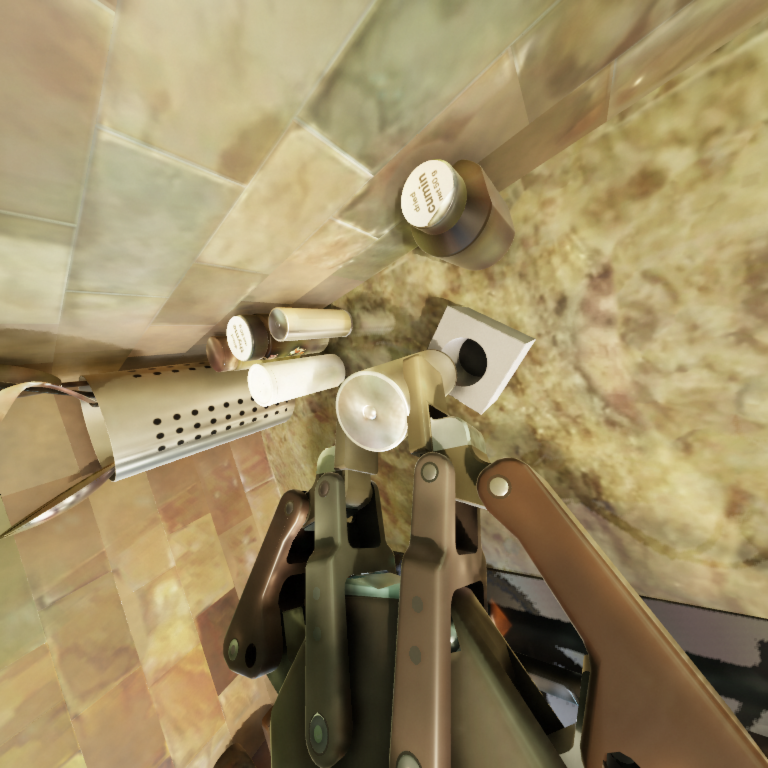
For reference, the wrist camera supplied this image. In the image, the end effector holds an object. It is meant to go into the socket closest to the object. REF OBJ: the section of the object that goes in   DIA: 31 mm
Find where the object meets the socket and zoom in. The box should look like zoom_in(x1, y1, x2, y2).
zoom_in(270, 250, 550, 530)
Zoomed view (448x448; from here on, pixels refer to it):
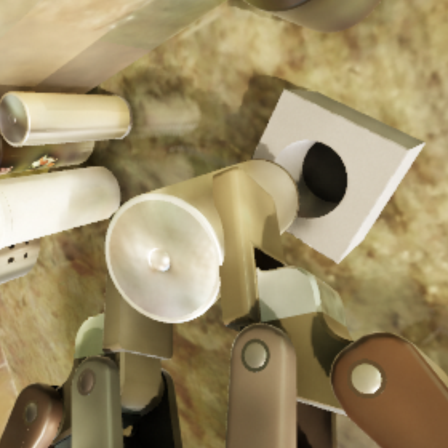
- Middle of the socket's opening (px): [306, 179]
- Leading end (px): [258, 199]
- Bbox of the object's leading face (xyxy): [221, 158, 299, 238]
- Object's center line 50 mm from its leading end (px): [208, 228]
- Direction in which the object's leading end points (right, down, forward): [0.44, -0.20, 0.88]
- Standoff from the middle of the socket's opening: 26 mm
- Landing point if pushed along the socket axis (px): [285, 189]
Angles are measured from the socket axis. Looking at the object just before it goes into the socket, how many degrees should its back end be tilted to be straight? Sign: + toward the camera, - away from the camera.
-8°
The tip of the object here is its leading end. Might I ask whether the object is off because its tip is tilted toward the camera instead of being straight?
No
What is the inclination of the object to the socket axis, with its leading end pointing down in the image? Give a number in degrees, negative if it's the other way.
-3
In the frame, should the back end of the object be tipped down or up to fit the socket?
up
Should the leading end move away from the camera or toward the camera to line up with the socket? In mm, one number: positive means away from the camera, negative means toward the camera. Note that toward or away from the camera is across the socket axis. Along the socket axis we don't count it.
-10
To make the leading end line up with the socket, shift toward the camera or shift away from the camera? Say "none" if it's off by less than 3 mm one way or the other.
Toward
